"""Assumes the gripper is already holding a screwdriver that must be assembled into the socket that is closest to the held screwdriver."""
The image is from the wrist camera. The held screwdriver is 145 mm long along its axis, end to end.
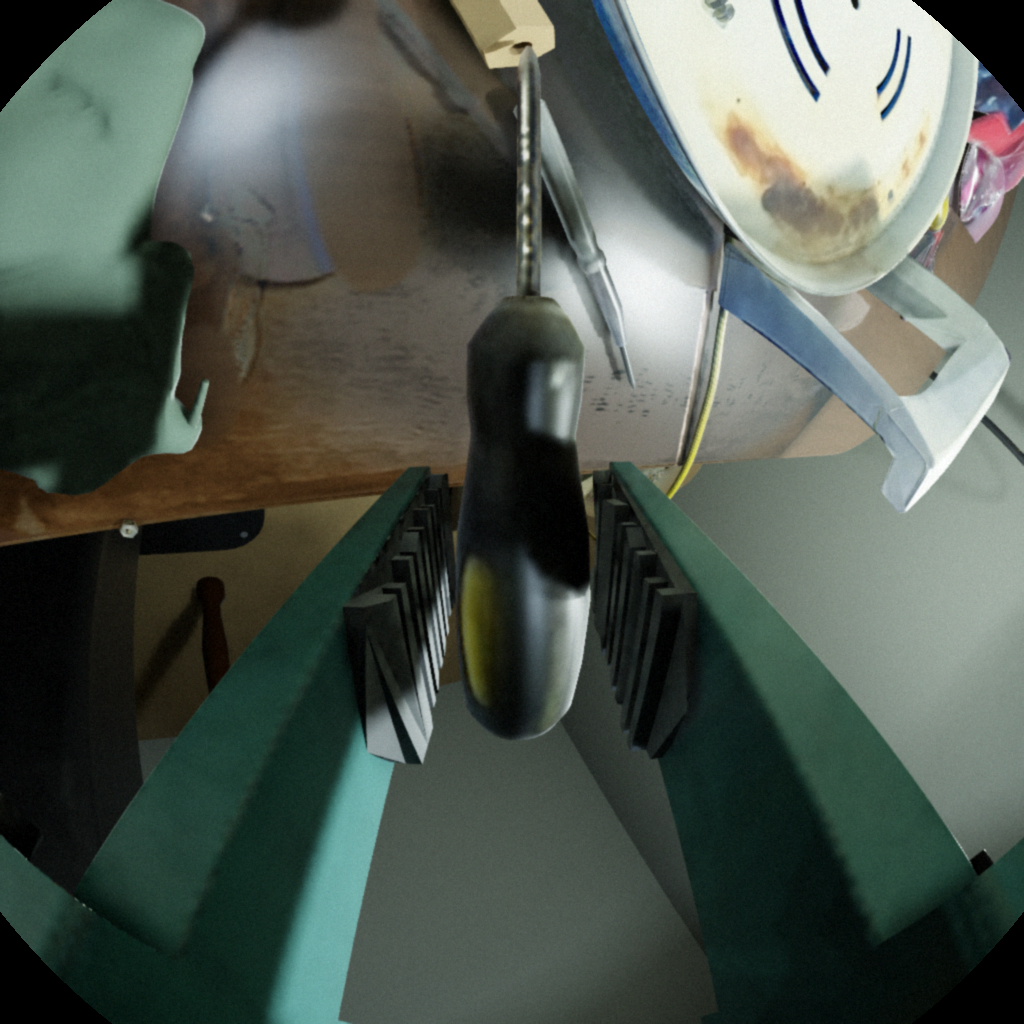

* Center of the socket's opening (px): (520, 48)
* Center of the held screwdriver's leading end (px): (528, 47)
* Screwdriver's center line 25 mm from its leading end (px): (527, 148)
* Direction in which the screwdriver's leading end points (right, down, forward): [0.02, -0.94, -0.35]
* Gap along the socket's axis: 2.6 mm
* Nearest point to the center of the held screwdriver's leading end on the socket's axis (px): (525, 57)
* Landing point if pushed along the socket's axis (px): (523, 38)

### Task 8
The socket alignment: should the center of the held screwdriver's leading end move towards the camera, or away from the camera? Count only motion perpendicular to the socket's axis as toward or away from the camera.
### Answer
Away

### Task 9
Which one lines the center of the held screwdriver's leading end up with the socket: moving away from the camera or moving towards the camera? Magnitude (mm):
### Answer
3.6 mm away

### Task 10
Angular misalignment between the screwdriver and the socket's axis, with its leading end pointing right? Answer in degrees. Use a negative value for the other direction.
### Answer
+20

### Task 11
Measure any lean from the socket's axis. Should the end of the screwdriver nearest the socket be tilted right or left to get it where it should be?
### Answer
left

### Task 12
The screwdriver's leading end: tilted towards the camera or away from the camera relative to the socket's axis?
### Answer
Away
